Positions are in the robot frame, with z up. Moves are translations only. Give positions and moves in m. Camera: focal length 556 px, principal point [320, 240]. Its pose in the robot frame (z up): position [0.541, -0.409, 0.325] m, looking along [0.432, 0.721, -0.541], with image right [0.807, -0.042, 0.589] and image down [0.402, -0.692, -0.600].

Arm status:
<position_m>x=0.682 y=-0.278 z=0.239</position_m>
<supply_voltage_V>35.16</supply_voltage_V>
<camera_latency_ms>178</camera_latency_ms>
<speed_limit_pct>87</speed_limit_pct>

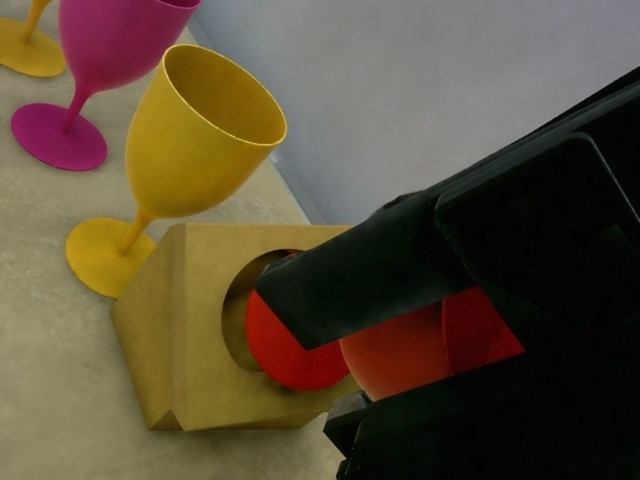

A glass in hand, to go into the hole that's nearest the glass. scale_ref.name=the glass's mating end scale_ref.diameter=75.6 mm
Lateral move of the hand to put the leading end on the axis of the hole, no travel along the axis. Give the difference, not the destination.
x=-0.008 y=-0.001 z=-0.002
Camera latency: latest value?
178 ms
